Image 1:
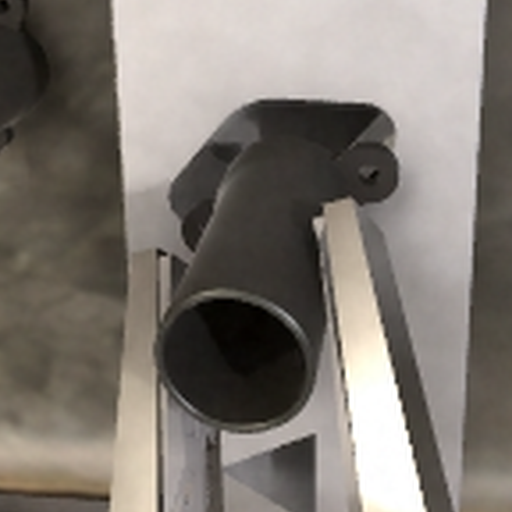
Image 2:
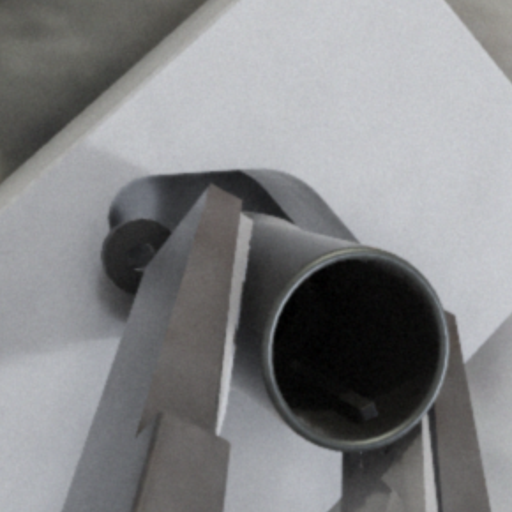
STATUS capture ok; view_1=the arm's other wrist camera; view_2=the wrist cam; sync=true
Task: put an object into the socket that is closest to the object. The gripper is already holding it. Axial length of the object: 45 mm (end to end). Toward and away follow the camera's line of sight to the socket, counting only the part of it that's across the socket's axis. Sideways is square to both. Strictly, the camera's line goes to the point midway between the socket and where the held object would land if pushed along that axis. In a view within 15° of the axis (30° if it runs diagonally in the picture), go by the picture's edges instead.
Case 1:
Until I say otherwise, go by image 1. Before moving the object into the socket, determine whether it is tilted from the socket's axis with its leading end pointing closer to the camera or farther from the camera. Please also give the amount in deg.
0°
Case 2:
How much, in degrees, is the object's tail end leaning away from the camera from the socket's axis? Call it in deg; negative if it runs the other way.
0
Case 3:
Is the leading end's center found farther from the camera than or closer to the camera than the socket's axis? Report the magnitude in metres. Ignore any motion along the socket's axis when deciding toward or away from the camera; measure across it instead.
Farther, 0.0045 m
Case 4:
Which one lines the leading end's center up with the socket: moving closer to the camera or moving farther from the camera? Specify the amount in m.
Closer, 0.0045 m
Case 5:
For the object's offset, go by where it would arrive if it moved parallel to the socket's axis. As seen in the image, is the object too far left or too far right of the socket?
Too far right
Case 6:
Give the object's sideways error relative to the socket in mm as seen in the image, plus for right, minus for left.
+3.6 mm
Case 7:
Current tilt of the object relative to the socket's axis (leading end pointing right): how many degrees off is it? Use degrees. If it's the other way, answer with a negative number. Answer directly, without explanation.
0
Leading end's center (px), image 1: (289, 197)
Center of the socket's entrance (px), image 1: (278, 167)
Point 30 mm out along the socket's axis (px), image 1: (242, 260)
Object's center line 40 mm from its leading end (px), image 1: (241, 340)
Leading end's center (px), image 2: (238, 295)
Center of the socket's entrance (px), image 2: (256, 258)
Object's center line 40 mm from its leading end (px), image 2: (342, 342)
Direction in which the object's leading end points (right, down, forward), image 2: [-0.29, 0.06, 0.96]
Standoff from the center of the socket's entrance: 0.0005 m
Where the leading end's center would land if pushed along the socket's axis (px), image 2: (238, 295)
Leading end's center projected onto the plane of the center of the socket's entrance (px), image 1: (289, 195)
